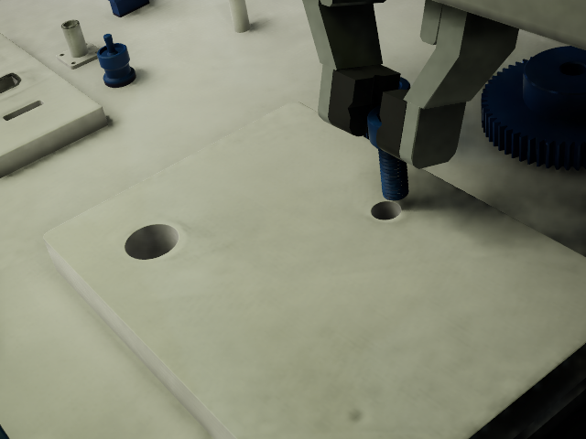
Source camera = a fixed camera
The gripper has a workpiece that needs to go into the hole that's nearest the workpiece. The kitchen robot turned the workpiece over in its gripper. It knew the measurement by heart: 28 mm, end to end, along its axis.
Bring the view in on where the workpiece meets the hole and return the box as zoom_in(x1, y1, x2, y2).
zoom_in(350, 120, 450, 220)
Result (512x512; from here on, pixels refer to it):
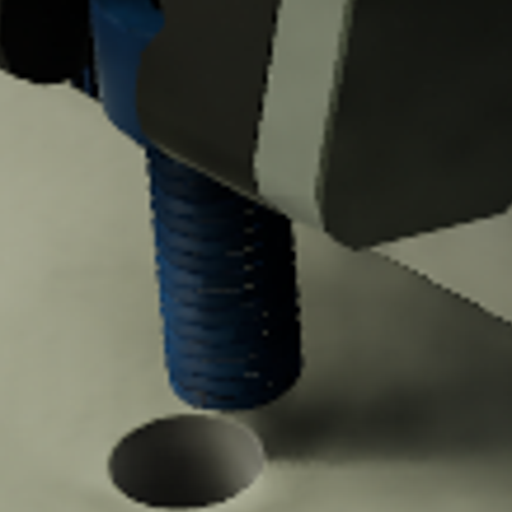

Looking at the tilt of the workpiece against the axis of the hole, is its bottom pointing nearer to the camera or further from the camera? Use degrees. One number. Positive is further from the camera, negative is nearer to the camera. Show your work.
If it were straight, the workpiece would be seen about 53° from end-on
It's seen about 52° from end-on
Its top leans 53 - 52 = 1° nearer to the camera, so its bottom points further from the camera
=> 1

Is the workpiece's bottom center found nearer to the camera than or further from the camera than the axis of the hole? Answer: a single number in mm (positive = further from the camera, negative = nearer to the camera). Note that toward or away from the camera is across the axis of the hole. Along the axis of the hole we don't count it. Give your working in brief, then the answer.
Bottom at (235, 371), hole at (186, 459)
Gap along the axis ≈ 4.3 mm
Pushed straight in, it lands at (240, 427)
Its miss has a component of 27.0 px further from the camera
Scale that way ≈ 10.27 px/mm
Offset = 27.0 / 10.27 = 2.6 mm
=> 2.6

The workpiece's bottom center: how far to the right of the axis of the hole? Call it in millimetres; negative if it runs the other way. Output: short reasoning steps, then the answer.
Bottom at (235, 371), hole at (186, 459)
Gap along the axis ≈ 4.3 mm
Pushed straight in, it lands at (240, 427)
Its miss has a component of 56.9 px to the right
Scale that way ≈ 16.91 px/mm
Offset = 56.9 / 16.91 = 3.4 mm
=> 3.4
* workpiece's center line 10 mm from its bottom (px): (223, 235)
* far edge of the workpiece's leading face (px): (230, 330)
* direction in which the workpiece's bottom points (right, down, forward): [0.14, 0.77, 0.62]
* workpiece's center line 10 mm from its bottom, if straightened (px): (222, 235)
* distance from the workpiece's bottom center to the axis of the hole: 4.3 mm
